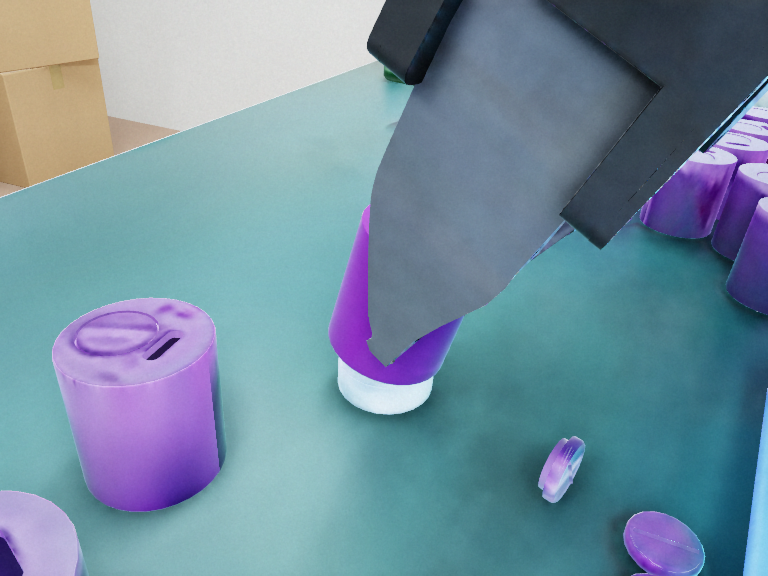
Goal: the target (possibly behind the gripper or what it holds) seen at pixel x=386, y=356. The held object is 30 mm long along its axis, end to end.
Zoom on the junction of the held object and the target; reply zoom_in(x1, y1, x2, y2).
zoom_in(320, 270, 490, 440)
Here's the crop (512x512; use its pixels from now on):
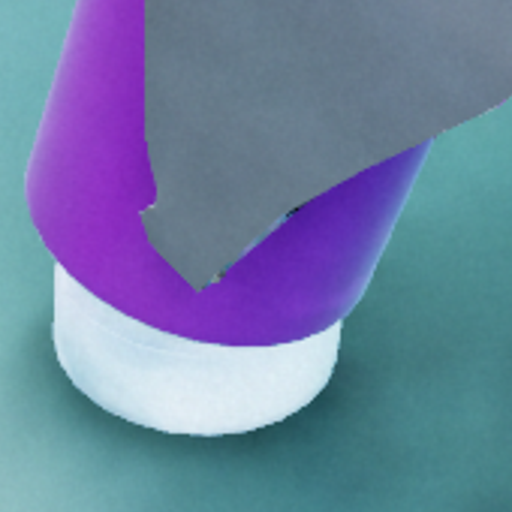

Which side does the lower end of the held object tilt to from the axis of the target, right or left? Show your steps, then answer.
Lower end at (199, 217)
10 mm back along its center line: (237, 117)
If it were straight, that would be at (207, 106)
The difference has a component of 29.9 px right
At about 13.66 px/mm, that's 29.9 / 13.66 = 2.2 mm
Its back end leans asin(2.2 / 10) = 13° that way, so its lower end points left
So: left

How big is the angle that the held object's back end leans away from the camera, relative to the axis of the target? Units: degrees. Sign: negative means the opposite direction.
-4

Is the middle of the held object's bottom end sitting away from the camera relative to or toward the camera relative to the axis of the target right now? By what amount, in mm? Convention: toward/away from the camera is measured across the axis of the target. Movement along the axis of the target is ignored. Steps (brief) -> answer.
Lower end at (199, 217), target at (201, 261)
Gap along the axis ≈ 6.0 mm
Pushed straight on, it lands at (194, 279)
Its miss has a component of 18.7 px toward the camera
Scale that way ≈ 7.77 px/mm
Offset = 18.7 / 7.77 = 2.4 mm
So: 2.4 mm toward
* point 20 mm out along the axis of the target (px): (218, 42)
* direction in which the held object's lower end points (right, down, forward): [-0.28, 0.78, 0.56]
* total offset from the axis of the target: 2.4 mm
